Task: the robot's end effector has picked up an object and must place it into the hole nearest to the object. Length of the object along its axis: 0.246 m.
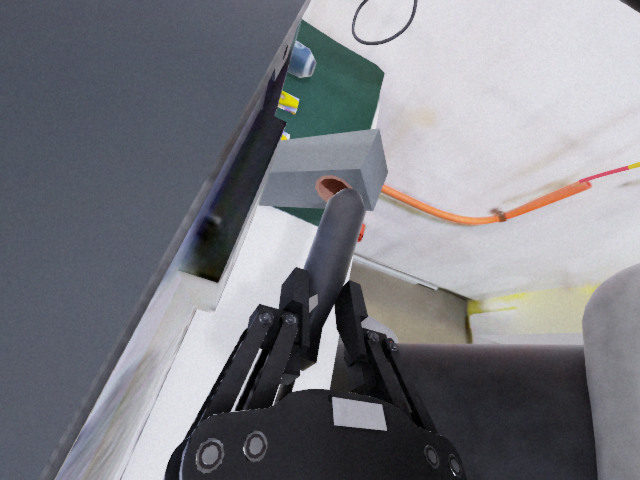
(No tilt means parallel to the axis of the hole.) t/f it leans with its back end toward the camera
false
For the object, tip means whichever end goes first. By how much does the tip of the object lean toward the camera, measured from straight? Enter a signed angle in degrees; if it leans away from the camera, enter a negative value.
4°
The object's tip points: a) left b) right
a
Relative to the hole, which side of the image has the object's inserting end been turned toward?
Left
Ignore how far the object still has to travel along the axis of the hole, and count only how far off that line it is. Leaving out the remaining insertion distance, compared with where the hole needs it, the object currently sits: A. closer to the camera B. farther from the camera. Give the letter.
A
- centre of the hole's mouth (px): x=334, y=191
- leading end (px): x=350, y=195
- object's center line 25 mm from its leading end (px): x=338, y=230
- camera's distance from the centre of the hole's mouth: 18.3 cm
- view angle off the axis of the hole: 50°
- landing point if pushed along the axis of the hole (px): x=357, y=179
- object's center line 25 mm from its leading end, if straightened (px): x=335, y=227
